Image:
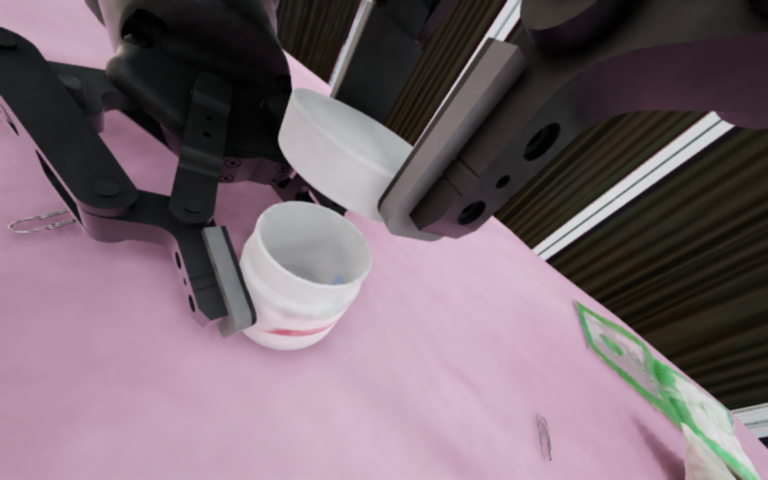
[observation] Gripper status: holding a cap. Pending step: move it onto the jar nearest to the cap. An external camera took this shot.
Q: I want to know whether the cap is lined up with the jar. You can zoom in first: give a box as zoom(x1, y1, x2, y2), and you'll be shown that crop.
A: zoom(230, 110, 510, 390)
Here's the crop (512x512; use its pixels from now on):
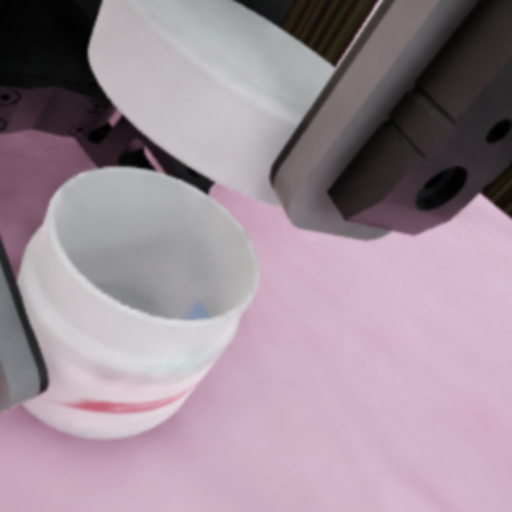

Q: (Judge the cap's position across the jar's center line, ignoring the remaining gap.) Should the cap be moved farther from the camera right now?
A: No

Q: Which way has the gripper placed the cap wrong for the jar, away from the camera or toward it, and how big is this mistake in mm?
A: Away from the camera, 4.9 mm.

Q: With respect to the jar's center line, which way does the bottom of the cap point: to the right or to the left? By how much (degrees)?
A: 0°

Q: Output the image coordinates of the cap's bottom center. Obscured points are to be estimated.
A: (241, 117)

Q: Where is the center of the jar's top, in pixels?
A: (168, 234)

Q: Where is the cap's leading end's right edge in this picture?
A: (358, 187)

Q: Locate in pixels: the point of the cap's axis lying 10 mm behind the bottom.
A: (267, 70)

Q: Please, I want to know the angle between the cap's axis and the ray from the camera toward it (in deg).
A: 70°

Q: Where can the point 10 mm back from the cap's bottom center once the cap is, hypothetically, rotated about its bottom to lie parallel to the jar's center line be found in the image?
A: (266, 70)

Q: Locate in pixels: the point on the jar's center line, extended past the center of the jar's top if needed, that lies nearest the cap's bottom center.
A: (226, 121)

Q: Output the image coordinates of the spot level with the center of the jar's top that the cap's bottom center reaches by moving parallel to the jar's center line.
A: (183, 226)
